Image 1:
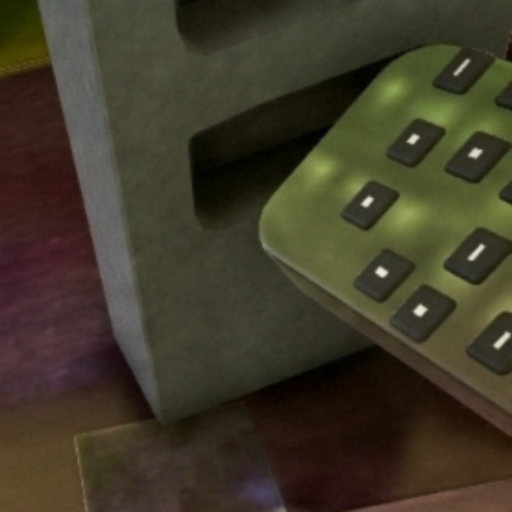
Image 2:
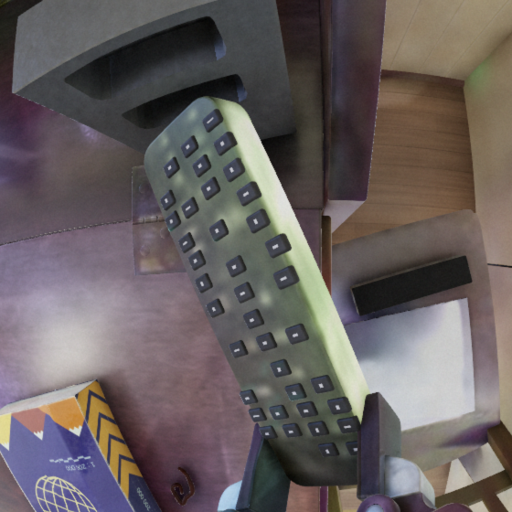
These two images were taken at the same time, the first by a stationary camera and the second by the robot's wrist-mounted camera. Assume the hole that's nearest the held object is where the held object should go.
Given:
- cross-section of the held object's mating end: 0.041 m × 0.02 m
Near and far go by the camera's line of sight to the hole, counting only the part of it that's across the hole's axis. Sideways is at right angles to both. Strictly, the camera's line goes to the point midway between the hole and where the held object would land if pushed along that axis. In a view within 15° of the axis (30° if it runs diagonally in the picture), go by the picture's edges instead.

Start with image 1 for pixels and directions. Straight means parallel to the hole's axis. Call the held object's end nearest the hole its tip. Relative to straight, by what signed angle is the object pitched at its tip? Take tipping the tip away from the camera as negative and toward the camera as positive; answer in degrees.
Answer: +5°
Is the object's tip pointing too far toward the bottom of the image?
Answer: Yes
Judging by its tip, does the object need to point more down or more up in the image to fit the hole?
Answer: up
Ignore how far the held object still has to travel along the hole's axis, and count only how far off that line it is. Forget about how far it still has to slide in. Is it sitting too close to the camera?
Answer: Yes
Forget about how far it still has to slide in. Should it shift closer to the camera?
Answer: No
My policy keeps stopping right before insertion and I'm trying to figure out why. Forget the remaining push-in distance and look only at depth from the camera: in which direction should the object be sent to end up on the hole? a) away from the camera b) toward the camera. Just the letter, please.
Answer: a
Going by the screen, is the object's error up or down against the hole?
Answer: The error is up on the screen.
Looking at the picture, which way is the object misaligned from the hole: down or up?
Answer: Up
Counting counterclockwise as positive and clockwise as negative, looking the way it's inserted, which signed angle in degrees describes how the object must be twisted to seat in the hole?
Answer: -28°
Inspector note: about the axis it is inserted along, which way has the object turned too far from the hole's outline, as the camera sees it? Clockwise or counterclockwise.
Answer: counterclockwise
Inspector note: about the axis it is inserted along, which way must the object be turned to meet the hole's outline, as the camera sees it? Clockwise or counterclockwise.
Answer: clockwise
